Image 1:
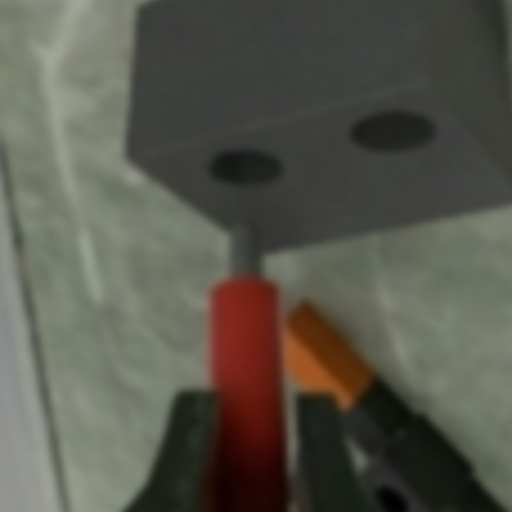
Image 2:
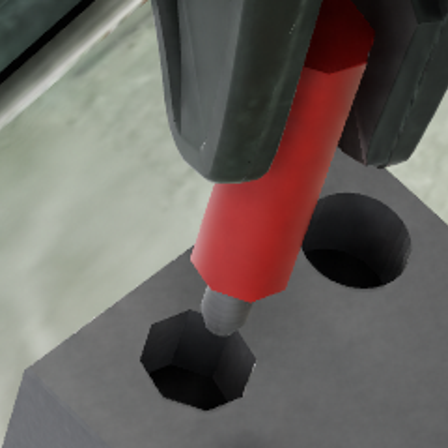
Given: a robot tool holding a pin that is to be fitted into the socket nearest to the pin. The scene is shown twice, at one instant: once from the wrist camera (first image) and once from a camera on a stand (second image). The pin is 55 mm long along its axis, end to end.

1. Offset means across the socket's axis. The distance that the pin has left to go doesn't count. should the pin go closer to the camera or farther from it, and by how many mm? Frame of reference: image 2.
farther from the camera, 1 mm
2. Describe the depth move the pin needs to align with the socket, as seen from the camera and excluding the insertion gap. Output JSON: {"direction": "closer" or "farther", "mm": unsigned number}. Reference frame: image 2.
{"direction": "farther", "mm": 1}
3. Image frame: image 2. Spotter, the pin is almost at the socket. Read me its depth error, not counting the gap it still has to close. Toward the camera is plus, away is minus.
+1 mm
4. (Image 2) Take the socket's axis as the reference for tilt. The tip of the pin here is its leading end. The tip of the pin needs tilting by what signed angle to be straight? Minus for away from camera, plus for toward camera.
-4°
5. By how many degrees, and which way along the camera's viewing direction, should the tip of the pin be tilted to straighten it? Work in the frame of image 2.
4° away from the camera
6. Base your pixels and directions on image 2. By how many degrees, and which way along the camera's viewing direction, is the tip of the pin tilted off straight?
4° toward the camera
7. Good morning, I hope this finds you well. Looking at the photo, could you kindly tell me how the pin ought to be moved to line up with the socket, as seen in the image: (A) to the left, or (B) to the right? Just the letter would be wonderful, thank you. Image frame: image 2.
A
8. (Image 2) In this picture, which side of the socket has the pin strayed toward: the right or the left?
It has strayed toward the right.
